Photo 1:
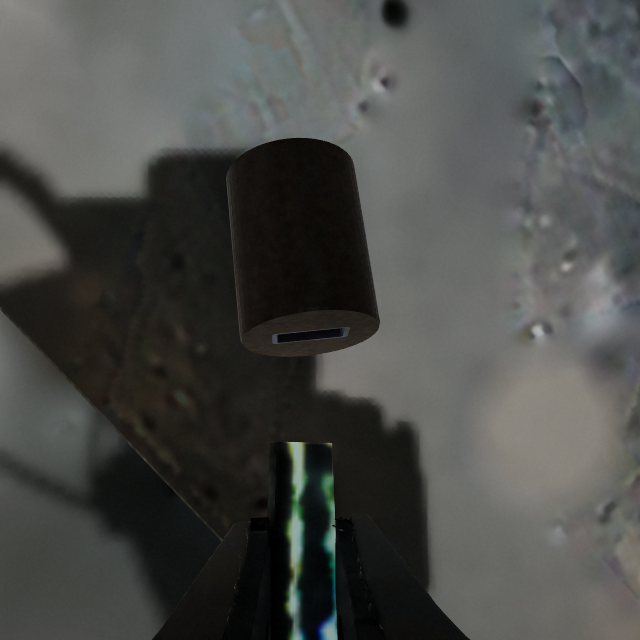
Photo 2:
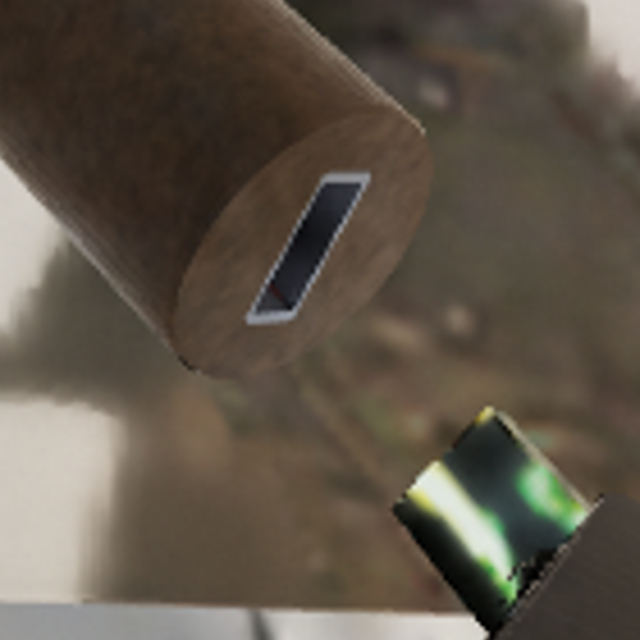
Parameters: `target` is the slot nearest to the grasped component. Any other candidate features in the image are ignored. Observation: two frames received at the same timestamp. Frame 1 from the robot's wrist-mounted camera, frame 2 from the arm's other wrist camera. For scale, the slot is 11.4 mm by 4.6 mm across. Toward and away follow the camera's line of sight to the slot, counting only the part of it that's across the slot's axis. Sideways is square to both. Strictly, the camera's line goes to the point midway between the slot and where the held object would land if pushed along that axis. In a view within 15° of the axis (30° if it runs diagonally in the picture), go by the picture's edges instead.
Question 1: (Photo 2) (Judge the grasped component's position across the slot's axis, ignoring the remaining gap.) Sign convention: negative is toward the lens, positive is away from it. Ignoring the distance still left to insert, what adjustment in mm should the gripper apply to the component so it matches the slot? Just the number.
-1.6

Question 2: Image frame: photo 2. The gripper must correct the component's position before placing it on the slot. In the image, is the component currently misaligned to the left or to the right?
To the left

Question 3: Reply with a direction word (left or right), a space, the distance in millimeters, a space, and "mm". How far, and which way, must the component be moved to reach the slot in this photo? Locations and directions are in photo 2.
right 3.4 mm

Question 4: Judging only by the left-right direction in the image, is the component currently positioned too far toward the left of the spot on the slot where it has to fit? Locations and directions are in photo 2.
Yes

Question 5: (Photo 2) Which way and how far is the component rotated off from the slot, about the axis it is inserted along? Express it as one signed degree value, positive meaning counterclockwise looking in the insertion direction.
-20°

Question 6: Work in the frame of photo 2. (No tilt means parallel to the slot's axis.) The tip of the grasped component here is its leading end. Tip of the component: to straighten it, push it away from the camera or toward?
Away

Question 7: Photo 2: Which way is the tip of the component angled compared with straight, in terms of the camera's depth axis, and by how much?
Toward the camera, 6°

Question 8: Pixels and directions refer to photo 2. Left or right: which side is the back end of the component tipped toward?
Left
